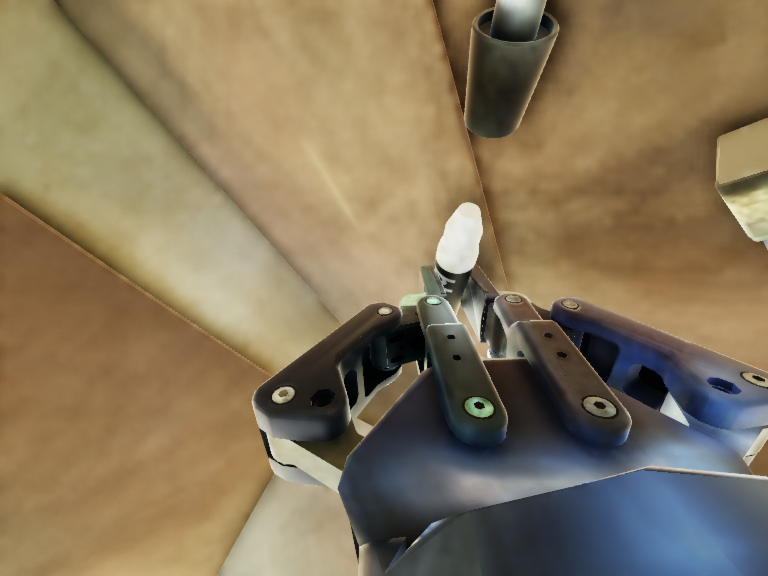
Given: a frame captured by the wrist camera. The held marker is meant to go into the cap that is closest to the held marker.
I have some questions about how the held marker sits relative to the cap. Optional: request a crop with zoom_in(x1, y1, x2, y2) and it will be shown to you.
zoom_in(360, 60, 610, 310)
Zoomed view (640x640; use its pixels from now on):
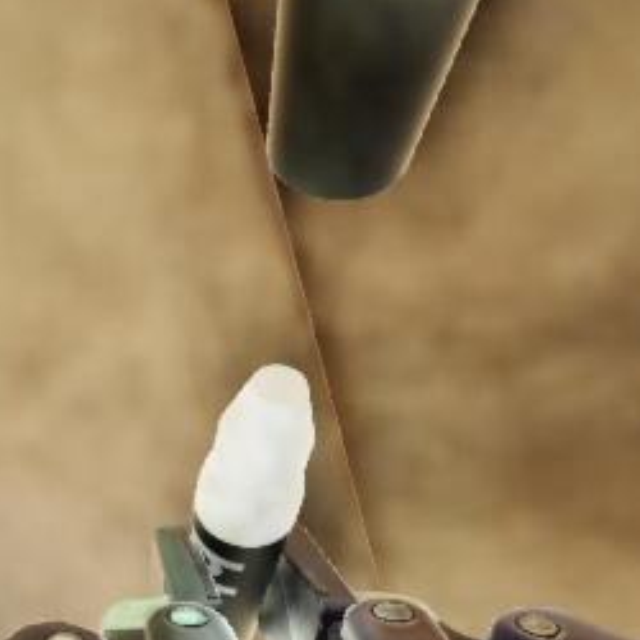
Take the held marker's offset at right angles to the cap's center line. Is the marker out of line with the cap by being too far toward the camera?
Yes
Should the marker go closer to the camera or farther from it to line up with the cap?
Farther
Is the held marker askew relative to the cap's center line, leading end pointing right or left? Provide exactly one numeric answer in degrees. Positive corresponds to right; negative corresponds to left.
+2
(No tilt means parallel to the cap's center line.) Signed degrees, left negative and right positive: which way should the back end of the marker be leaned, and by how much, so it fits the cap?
+2°
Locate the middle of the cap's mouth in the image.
x=336, y=155
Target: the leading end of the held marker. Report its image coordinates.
x=279, y=385
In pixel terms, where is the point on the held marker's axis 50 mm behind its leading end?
x=226, y=571
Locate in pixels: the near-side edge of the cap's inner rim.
x=326, y=196
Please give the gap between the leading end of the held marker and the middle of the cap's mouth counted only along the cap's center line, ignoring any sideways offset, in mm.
33.2 mm
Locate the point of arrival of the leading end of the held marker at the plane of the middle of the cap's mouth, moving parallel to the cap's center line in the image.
x=332, y=171
